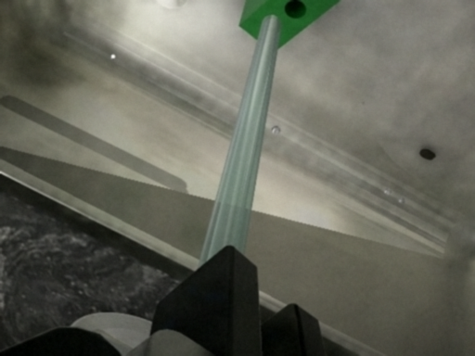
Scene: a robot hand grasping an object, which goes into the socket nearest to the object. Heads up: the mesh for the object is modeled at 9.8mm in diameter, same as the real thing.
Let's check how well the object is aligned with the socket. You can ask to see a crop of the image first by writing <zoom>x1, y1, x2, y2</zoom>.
<zoom>230, 0, 340, 110</zoom>
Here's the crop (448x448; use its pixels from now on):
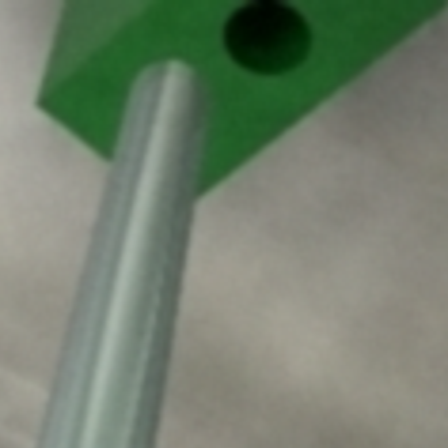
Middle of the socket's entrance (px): (267, 38)
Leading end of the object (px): (170, 101)
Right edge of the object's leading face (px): (210, 109)
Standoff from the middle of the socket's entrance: 20.5 mm
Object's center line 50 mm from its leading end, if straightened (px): (103, 395)
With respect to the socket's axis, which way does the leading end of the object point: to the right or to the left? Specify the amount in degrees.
Left, 1°
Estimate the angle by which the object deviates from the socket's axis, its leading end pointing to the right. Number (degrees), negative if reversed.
-1
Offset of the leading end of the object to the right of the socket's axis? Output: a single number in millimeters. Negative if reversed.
-10.1
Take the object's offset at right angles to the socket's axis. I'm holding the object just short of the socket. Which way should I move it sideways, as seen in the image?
Right.
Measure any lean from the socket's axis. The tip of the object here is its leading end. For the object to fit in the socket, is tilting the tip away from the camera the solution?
No
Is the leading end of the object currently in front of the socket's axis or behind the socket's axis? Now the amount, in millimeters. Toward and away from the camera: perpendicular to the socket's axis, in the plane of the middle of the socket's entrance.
In front, 3.7 mm
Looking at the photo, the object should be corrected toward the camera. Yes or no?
No
